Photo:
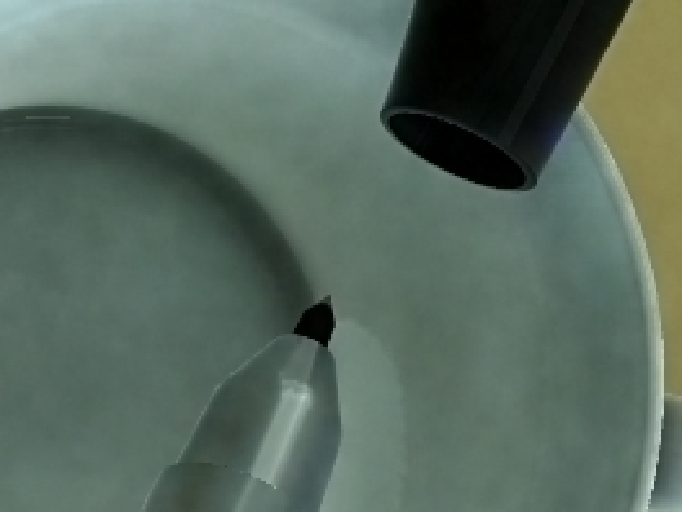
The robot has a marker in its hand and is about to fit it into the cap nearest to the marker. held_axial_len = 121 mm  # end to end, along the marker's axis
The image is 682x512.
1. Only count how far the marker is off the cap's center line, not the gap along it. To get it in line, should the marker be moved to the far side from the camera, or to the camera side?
To the far side from the camera, 3 mm.
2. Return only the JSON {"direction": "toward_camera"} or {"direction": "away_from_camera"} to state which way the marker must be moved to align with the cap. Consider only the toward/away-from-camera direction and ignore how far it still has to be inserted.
{"direction": "away_from_camera"}
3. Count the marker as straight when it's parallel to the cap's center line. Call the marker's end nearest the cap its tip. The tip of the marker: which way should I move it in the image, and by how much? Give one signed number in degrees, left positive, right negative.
-3°
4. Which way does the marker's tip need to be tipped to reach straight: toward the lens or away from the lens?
Toward the lens, by 22°.
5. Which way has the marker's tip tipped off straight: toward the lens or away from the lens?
Away from the lens, by 22°.
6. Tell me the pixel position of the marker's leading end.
[329, 294]
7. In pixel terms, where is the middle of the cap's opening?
[457, 150]
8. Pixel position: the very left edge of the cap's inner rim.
[390, 117]
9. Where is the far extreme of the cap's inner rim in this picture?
[446, 170]
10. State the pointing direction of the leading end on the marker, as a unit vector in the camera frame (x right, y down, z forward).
[0.35, -0.82, 0.46]
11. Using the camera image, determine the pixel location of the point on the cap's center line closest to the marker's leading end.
[371, 323]
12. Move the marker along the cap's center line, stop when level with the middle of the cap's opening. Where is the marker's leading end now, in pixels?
[417, 118]
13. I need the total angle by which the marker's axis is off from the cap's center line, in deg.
22
